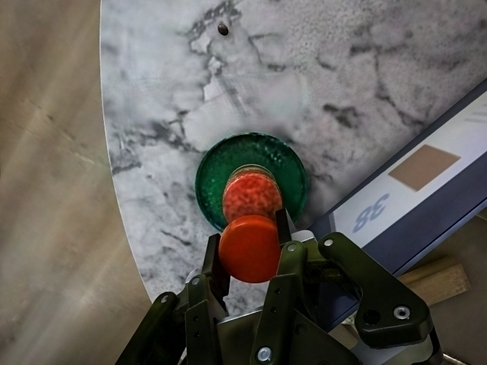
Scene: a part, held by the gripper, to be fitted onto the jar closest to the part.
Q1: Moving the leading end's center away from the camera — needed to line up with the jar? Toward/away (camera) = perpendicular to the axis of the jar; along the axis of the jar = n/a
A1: no

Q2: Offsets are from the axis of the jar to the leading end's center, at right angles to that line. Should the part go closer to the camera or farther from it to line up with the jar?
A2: Closer

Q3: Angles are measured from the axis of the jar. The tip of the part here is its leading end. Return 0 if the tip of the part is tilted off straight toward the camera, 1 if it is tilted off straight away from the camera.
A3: 0
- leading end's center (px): x=253, y=245
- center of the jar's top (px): x=252, y=207
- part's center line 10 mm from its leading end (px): x=252, y=254
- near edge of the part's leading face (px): x=255, y=214
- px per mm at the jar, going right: 1.5
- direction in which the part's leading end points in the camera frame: [0.07, -0.33, 0.94]
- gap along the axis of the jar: 13.1 mm
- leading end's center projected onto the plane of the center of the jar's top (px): x=253, y=237
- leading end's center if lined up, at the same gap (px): x=252, y=213
